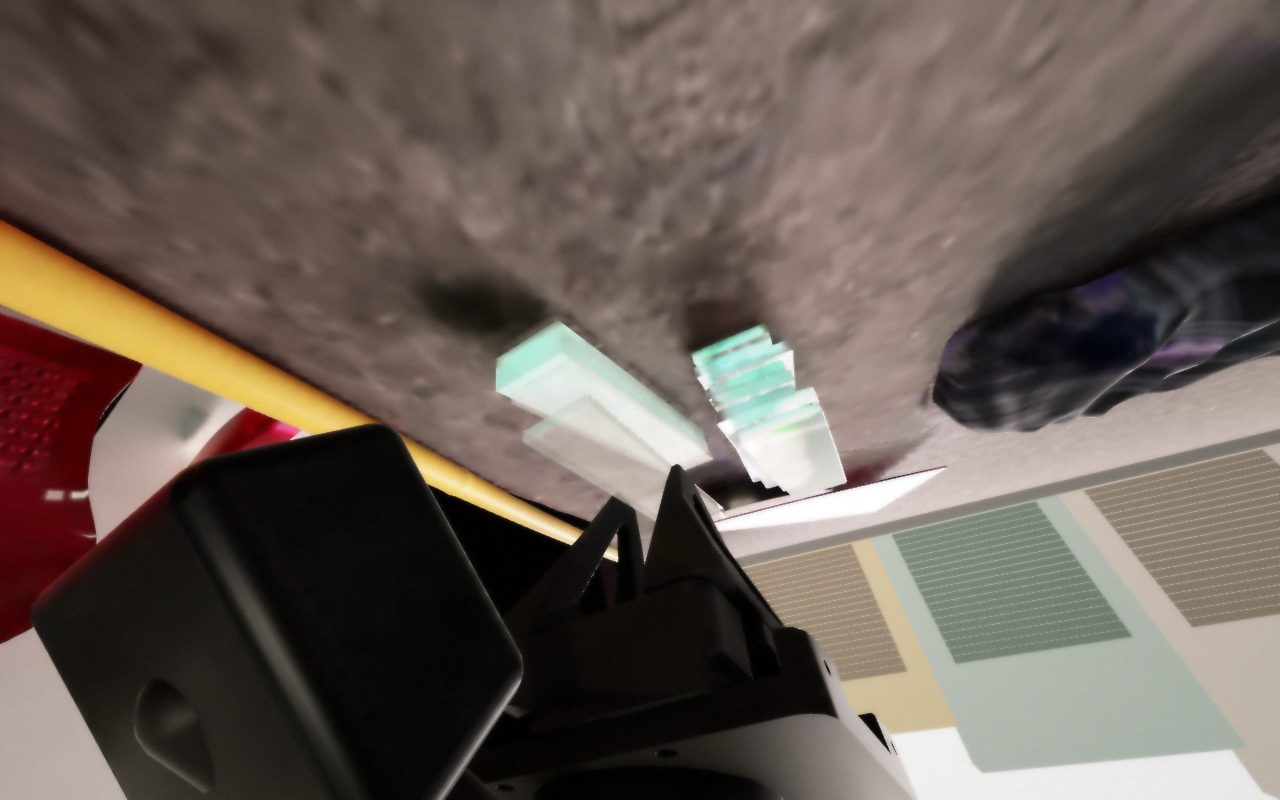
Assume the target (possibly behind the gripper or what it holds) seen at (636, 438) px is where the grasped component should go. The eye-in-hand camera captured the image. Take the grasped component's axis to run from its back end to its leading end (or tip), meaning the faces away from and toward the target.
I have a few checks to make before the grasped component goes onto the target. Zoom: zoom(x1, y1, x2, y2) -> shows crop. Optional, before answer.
zoom(370, 260, 720, 610)
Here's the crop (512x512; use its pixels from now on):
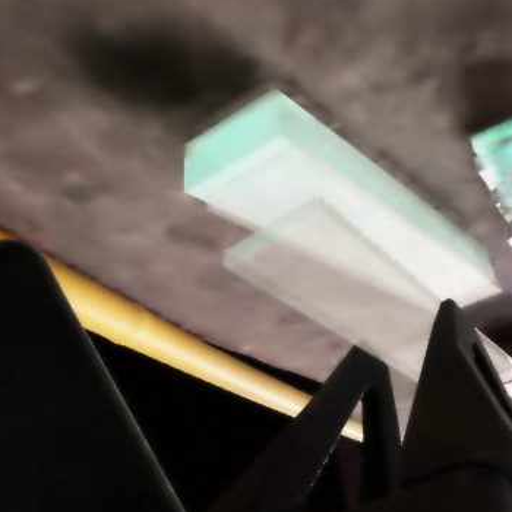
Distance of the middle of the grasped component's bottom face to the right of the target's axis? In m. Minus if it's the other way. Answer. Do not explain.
0.0001
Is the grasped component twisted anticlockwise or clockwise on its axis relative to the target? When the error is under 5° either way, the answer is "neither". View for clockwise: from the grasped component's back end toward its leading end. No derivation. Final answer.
neither
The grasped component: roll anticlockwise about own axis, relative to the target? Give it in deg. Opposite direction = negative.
-1
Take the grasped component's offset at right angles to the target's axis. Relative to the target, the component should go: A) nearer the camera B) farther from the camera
A
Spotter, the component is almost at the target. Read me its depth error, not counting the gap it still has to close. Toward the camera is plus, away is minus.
-8.8 mm
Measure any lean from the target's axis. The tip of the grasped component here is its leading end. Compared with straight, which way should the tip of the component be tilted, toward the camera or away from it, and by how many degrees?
Toward the camera, 12°
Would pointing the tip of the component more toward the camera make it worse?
No
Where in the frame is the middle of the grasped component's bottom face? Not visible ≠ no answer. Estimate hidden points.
[400, 318]
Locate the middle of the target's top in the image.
[389, 260]
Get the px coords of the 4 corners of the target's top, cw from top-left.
[203, 210], [298, 157], [504, 291], [438, 316]
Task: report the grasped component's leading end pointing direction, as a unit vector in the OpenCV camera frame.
[-0.15, -0.72, 0.68]
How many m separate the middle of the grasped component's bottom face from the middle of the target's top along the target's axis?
0.0155 m
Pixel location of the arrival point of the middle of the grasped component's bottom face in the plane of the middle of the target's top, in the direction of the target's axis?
[392, 272]
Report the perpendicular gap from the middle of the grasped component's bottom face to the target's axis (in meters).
0.0088 m
